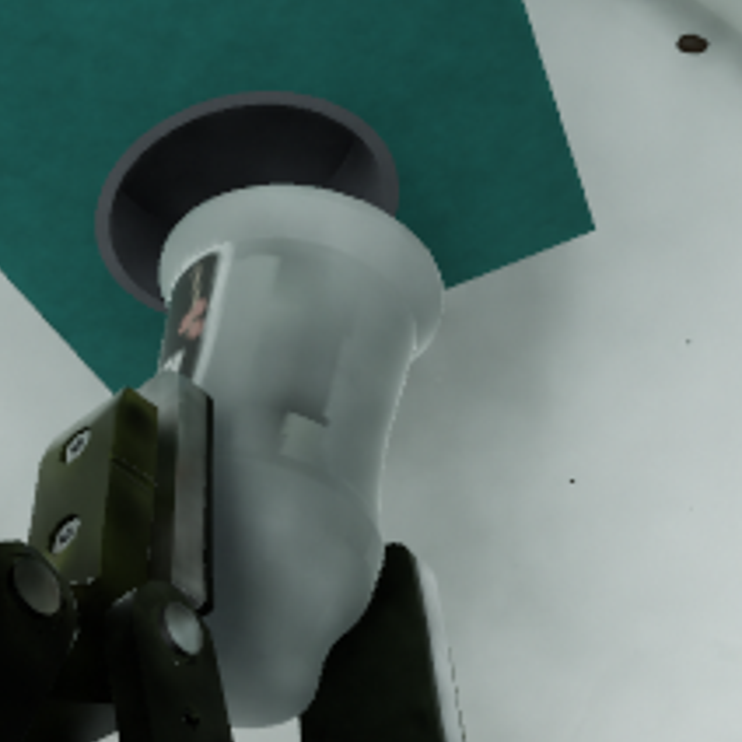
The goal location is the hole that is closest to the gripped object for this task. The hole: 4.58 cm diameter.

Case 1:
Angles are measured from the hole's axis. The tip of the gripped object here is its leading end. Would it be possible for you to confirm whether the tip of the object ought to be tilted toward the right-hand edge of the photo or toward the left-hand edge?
It ought to be tilted toward the left-hand edge.
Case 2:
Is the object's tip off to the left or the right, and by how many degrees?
The right, 18.8°
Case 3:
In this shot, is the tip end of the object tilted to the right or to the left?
It's tilted to the right.
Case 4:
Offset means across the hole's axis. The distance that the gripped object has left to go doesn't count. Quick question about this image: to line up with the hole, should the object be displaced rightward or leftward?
It should be displaced leftward.
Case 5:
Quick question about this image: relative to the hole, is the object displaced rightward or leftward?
It's displaced rightward.
